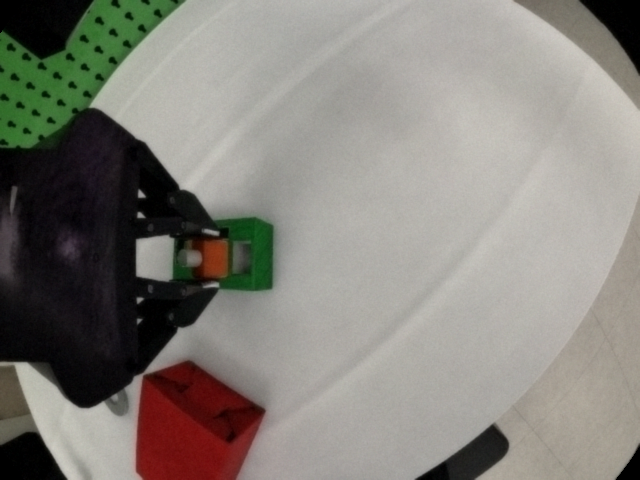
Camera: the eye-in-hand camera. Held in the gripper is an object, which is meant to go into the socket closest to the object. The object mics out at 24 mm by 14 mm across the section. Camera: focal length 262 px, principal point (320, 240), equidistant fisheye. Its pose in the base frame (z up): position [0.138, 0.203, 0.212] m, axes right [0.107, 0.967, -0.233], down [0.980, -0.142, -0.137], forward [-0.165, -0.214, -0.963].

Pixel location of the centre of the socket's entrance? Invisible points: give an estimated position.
(241, 257)

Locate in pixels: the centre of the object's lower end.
(222, 259)

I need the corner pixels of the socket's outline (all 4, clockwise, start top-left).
(232, 240), (251, 240), (250, 275), (231, 274)

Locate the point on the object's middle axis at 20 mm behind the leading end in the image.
(201, 258)

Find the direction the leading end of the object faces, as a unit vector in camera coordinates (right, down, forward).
[0.34, 0.07, 0.94]

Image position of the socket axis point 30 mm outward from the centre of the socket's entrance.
(218, 254)

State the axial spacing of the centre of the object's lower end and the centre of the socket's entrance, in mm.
26.2

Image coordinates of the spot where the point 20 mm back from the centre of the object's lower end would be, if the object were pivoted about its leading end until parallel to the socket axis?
(204, 256)

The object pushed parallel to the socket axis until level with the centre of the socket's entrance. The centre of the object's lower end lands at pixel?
(241, 261)

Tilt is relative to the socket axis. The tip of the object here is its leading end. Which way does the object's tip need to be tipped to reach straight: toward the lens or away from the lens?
Away from the lens, by 6°.

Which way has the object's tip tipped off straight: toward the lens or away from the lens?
Toward the lens, by 6°.

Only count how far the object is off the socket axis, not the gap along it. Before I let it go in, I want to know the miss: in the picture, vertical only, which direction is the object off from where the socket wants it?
Down

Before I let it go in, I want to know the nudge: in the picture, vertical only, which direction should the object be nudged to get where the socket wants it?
Up

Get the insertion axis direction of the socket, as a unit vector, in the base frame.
[0.00, 0.00, -1.00]

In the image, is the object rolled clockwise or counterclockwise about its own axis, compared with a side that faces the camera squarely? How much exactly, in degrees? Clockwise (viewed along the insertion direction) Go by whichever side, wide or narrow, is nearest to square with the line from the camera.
0°

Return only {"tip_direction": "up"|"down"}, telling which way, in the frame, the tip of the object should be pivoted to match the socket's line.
{"tip_direction": "down"}

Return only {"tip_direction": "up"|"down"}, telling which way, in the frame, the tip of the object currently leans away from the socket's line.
{"tip_direction": "up"}

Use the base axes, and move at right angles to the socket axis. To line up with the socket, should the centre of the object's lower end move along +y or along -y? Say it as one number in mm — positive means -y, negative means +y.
-0.2

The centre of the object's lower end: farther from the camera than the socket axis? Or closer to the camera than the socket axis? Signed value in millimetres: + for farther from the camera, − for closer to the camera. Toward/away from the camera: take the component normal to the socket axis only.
-0.5

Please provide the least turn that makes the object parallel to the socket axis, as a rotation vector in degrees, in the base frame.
[-7, -3, 0]
